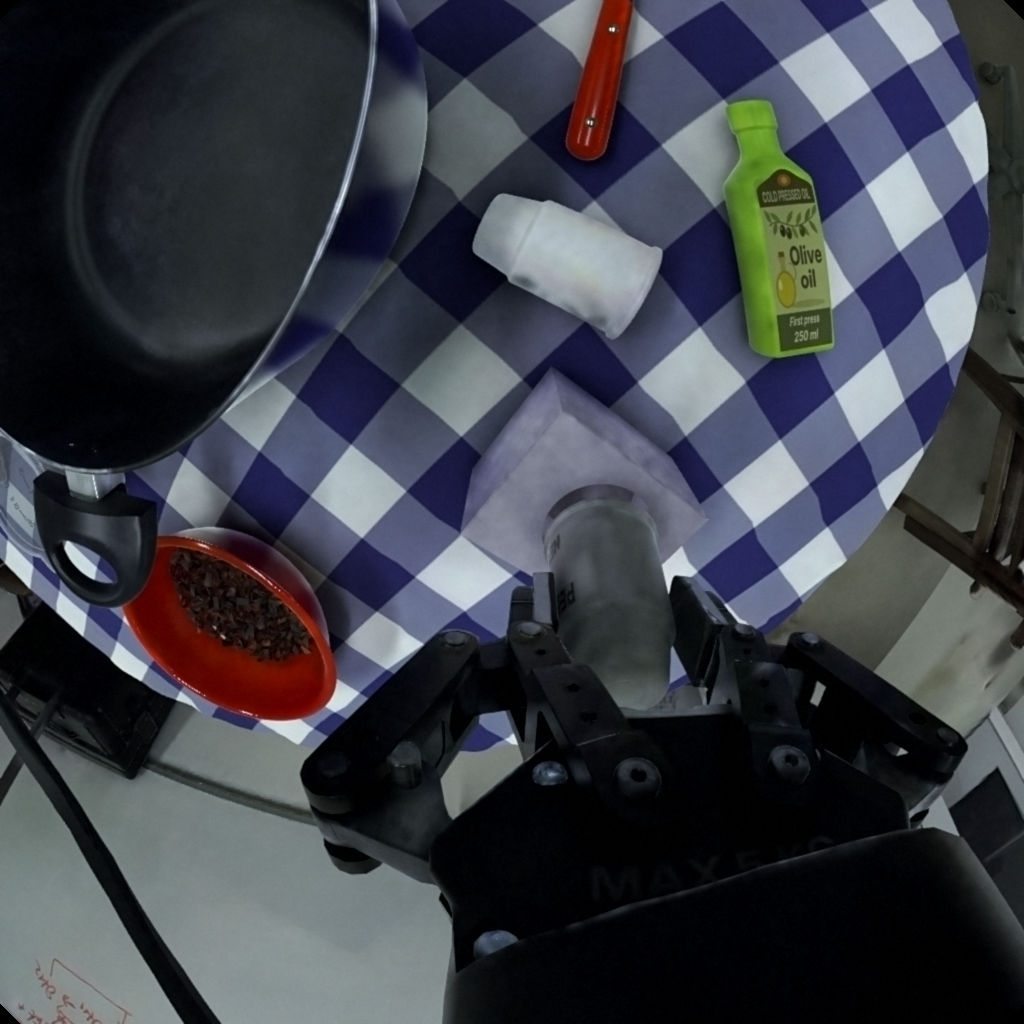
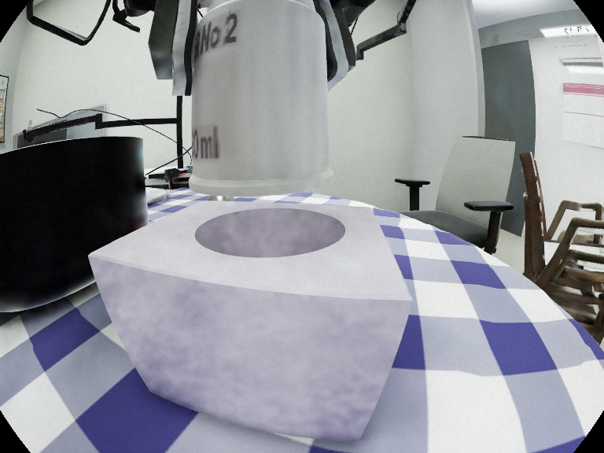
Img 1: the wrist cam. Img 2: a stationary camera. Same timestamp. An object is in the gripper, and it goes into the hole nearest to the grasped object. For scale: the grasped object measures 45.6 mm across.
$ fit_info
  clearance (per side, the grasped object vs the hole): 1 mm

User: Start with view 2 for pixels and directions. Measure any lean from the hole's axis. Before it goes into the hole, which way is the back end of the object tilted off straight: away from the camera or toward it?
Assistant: The back end is tilted 3.4° toward the camera.

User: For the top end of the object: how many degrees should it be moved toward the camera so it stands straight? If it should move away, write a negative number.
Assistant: -3.4°

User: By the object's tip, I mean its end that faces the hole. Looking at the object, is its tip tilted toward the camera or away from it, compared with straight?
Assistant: away

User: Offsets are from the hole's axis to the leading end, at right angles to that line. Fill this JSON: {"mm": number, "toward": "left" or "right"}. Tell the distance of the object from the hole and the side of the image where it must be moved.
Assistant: {"mm": 2.3, "toward": "right"}

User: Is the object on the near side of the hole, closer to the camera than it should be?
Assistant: No

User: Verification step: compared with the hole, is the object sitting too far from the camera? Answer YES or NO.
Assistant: YES
